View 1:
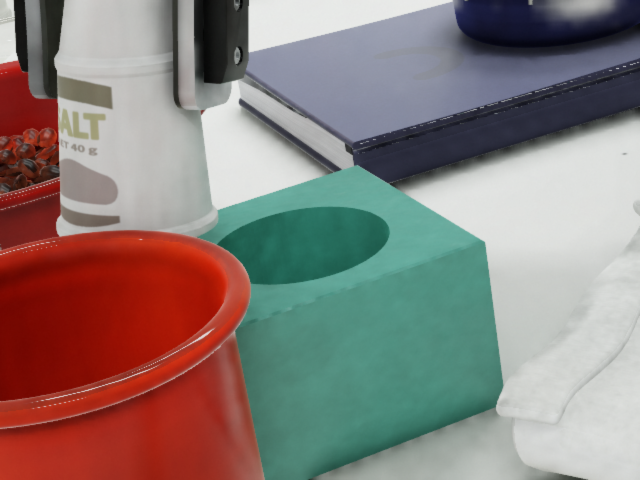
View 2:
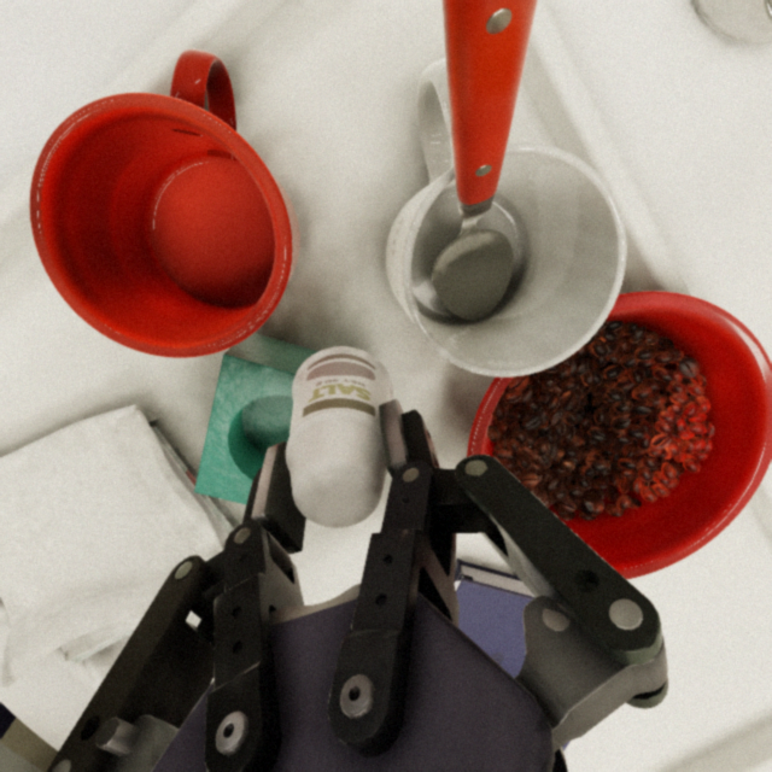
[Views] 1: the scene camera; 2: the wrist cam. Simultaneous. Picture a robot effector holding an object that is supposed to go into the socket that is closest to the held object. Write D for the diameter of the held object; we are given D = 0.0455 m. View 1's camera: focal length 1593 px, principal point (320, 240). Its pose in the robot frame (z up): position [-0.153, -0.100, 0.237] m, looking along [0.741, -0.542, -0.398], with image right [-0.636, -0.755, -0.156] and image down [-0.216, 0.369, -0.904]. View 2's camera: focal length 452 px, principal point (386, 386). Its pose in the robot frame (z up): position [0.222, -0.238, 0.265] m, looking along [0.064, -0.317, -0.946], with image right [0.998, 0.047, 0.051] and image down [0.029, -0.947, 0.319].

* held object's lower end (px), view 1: (138, 225)
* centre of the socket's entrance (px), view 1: (299, 243)
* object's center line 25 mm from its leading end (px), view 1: (131, 139)
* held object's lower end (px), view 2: (343, 392)
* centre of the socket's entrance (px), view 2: (280, 443)
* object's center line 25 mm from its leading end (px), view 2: (341, 421)
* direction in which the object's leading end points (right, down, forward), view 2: [-0.06, -0.47, 0.88]
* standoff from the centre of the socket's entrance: 11 mm
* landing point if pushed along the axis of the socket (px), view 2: (344, 384)
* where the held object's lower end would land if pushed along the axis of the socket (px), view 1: (146, 261)
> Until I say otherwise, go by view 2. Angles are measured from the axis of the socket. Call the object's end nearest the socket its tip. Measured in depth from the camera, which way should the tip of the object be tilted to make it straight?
Away from the camera
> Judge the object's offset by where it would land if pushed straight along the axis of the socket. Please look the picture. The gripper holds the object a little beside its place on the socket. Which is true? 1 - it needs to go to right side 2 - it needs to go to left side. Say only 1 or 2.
2
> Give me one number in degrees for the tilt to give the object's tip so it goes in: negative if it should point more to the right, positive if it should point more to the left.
-3°
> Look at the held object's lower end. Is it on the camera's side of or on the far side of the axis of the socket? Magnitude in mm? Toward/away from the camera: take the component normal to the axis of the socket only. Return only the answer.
39 mm to the camera's side
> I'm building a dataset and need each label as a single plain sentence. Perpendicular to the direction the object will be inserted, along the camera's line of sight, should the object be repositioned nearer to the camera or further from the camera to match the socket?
It should be repositioned further from the camera.
